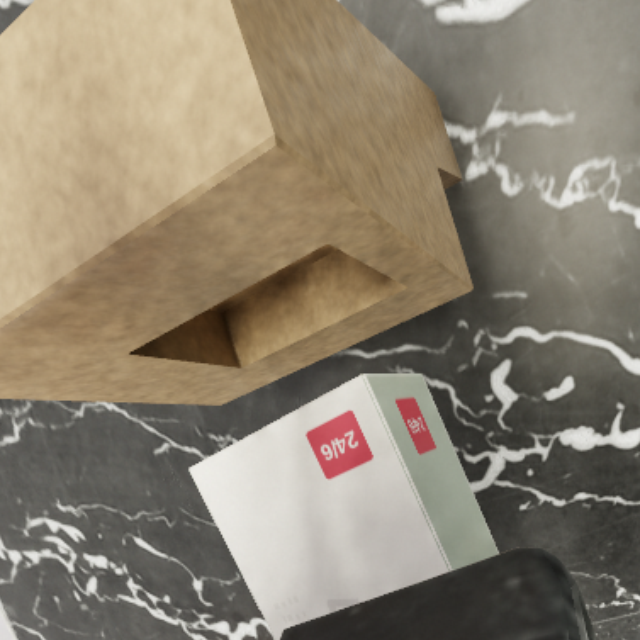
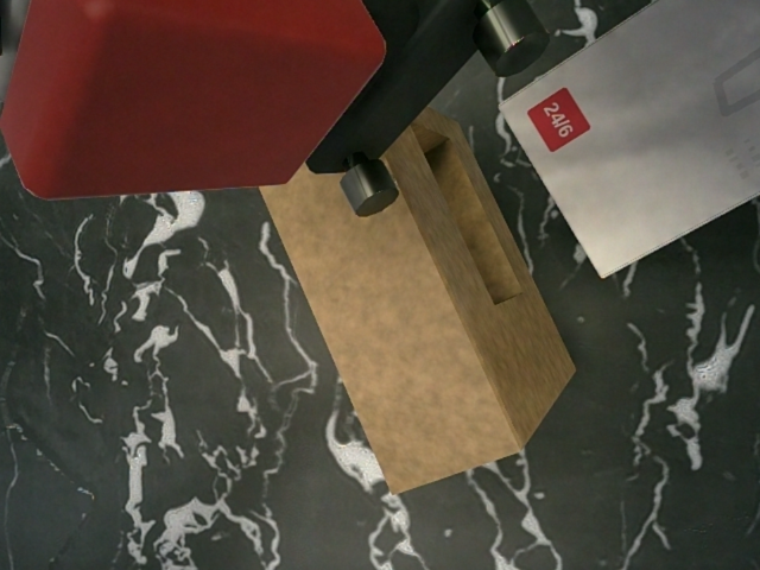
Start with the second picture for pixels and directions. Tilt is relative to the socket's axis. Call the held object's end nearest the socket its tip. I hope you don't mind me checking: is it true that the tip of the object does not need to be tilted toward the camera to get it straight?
Yes
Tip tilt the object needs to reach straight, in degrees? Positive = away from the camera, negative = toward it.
+5°
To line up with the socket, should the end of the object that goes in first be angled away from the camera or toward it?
away
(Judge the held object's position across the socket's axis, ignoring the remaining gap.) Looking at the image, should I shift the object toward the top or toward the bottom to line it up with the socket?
Shift it toward the top of the image.
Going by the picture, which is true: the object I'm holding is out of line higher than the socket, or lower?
lower
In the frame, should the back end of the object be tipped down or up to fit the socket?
down
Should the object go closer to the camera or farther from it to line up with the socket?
Closer
